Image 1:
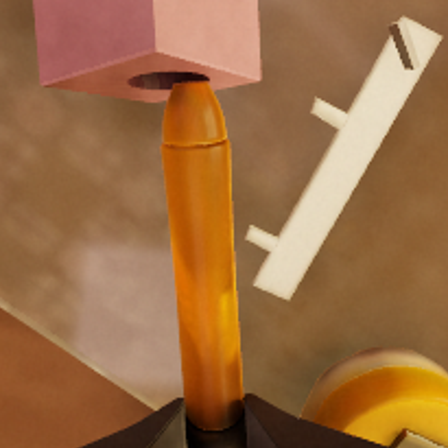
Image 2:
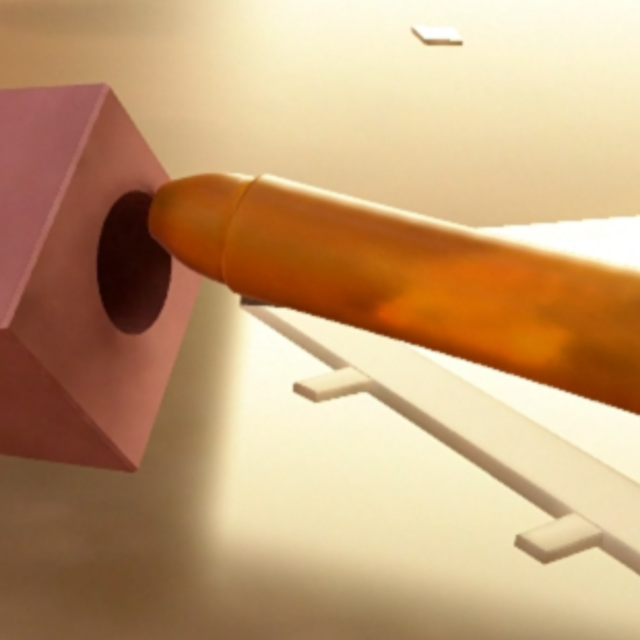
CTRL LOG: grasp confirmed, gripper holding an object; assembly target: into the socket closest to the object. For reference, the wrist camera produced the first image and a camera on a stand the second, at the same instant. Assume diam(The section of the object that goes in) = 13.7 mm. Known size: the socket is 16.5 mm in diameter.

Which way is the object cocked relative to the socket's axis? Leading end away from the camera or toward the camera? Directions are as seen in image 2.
Toward
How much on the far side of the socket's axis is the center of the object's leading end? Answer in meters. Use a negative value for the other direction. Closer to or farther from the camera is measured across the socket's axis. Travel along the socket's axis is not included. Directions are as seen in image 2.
+0.003
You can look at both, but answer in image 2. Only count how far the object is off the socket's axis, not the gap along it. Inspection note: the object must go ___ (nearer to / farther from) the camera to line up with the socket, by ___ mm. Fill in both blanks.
Nearer to, 3 mm
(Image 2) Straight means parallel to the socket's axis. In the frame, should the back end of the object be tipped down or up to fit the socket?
up
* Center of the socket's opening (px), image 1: (168, 81)
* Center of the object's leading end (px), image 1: (190, 82)
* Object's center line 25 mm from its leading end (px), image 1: (199, 207)
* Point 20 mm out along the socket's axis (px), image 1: (174, 181)
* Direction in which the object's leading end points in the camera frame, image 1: [-0.06, -0.95, -0.32]
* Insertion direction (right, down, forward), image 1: [-0.05, -1.00, -0.07]
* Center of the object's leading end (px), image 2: (160, 209)
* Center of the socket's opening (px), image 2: (136, 262)
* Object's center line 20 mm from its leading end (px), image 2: (322, 253)
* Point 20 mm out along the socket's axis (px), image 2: (297, 267)
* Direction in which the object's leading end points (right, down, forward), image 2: [-0.85, -0.23, 0.47]
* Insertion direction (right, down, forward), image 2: [-0.84, 0.01, 0.55]
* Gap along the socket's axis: 0.002 m
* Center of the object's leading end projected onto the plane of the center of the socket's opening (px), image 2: (149, 209)
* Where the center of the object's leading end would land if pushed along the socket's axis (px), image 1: (190, 74)
